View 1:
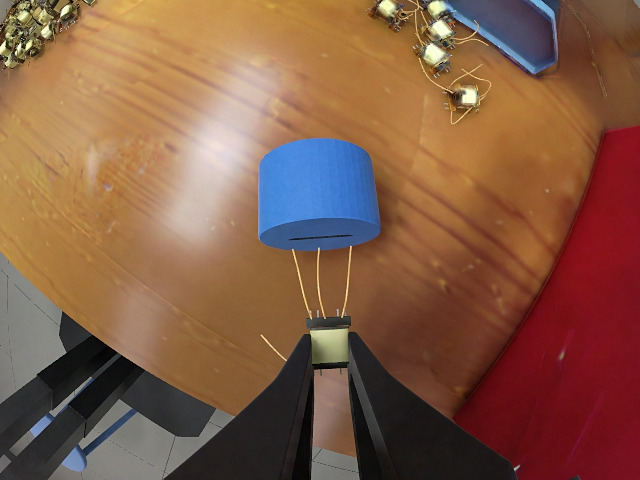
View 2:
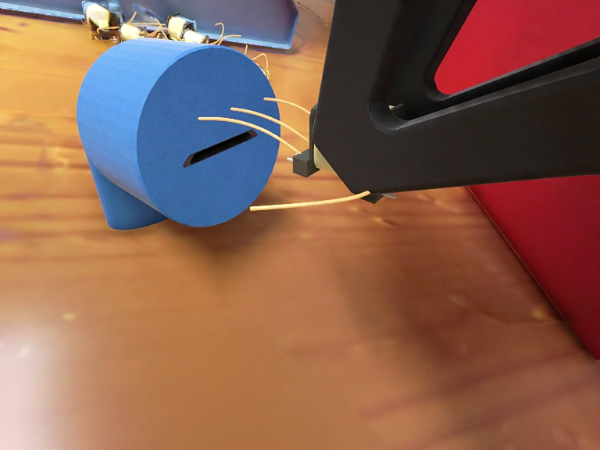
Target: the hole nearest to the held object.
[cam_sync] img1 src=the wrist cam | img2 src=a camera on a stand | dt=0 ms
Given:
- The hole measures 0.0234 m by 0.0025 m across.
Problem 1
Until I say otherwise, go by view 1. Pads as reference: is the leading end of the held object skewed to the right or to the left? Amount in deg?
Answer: left, 1°

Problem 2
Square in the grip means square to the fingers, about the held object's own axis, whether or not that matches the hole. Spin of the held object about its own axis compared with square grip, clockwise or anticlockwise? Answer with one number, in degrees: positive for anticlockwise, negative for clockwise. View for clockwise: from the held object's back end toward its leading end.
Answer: -1

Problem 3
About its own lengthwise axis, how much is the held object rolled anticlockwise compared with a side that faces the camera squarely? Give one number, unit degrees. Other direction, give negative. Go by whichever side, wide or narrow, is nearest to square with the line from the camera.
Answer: -1

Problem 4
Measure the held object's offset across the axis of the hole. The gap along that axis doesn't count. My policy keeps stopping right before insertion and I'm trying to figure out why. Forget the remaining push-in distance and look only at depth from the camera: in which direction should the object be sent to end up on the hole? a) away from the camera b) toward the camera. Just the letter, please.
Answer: a

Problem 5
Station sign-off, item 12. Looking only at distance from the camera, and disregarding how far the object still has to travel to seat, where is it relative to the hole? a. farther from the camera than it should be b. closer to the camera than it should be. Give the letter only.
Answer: b
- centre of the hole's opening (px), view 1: (320, 237)
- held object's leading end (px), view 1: (321, 247)
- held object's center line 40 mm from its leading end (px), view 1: (327, 354)
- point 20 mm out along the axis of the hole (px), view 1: (323, 284)
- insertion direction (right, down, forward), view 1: [-0.06, -0.97, 0.25]
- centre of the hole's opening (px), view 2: (223, 146)
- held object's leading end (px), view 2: (234, 107)
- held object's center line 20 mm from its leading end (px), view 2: (292, 123)
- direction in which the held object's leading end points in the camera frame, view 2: [-0.77, -0.38, 0.51]
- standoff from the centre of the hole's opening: 7 mm
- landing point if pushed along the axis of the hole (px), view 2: (216, 103)
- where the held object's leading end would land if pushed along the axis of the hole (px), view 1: (320, 229)
